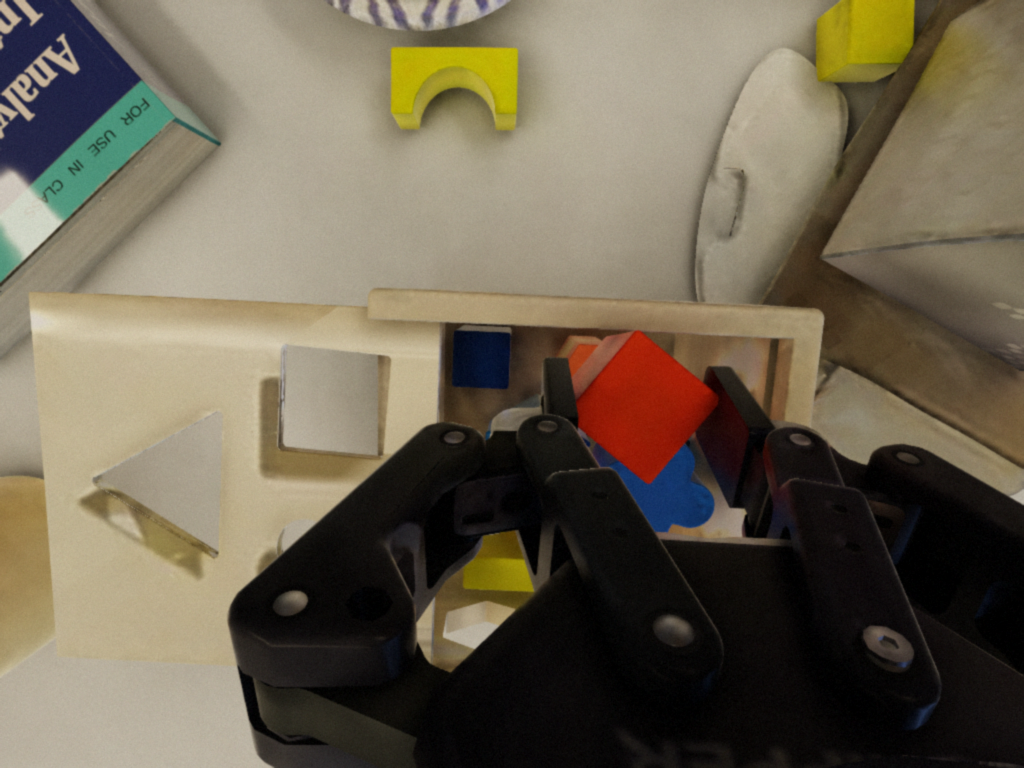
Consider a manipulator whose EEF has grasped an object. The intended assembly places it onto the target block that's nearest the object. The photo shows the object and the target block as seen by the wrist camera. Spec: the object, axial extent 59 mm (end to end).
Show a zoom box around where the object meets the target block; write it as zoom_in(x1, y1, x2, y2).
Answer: zoom_in(520, 310, 700, 490)
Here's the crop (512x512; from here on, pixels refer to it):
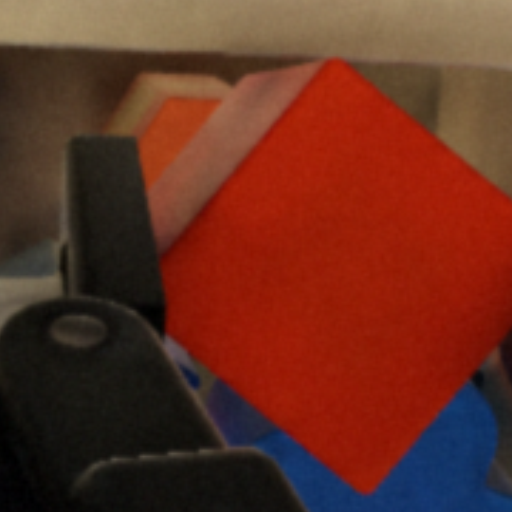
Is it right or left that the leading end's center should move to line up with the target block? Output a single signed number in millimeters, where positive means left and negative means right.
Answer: -0.2
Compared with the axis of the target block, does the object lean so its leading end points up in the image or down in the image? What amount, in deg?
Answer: down, 6 degrees
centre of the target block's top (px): [208, 177]
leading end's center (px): [261, 235]
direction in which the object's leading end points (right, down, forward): [0.01, -0.05, 1.00]
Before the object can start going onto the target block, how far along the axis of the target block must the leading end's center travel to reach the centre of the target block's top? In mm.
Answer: Hard to tell from nearly end-on: about 43 to 71 mm. A look from the side would settle it.
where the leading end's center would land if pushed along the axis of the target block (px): [207, 177]
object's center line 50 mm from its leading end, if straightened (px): [341, 322]
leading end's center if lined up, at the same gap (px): [263, 236]
